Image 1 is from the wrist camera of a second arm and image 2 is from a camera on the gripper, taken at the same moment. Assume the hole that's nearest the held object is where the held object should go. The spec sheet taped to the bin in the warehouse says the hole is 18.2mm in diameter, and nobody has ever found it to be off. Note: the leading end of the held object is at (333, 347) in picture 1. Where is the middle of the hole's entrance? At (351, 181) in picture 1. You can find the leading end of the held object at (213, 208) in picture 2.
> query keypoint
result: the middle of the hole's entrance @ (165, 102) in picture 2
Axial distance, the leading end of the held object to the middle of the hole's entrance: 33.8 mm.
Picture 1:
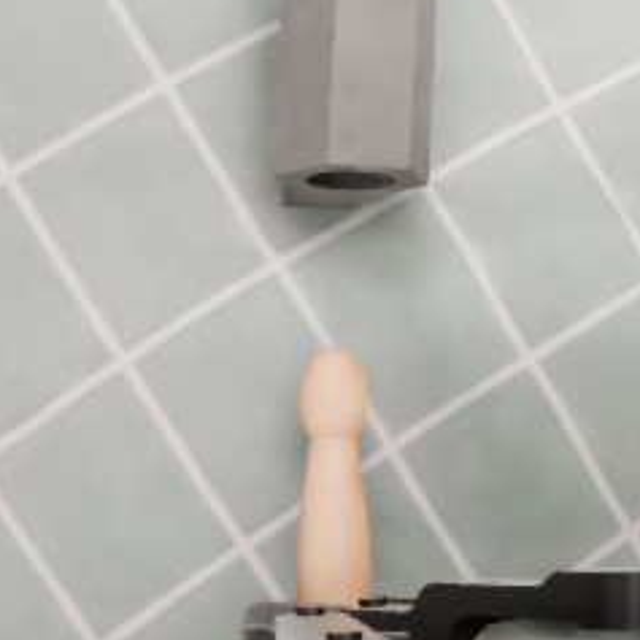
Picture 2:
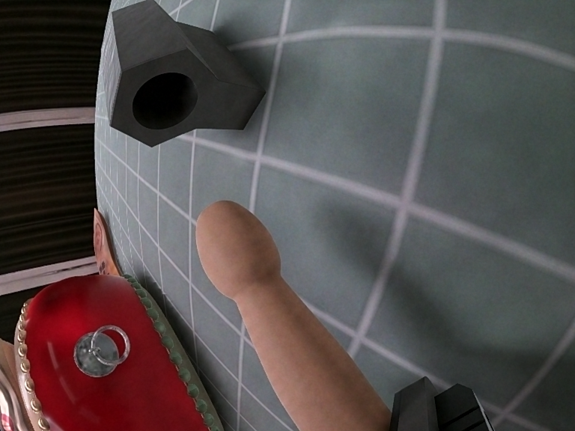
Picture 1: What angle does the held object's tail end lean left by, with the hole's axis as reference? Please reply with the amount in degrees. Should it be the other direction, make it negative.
-0.9
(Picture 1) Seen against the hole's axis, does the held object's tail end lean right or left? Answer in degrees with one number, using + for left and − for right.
-0.9
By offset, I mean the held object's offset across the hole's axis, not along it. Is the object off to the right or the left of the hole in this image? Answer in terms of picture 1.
The left
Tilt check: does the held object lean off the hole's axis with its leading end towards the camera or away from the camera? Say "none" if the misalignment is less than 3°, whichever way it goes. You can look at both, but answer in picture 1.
none
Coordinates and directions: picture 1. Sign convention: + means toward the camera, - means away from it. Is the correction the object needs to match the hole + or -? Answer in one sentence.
The correction is +.
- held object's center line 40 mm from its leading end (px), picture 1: (333, 549)
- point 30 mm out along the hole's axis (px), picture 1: (346, 328)
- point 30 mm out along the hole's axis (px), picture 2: (204, 187)
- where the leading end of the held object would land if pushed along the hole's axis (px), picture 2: (167, 109)
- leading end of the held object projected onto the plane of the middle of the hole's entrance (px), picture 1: (339, 181)
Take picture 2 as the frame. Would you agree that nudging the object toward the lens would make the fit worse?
No
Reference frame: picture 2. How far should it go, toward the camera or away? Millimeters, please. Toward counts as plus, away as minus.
+2 mm
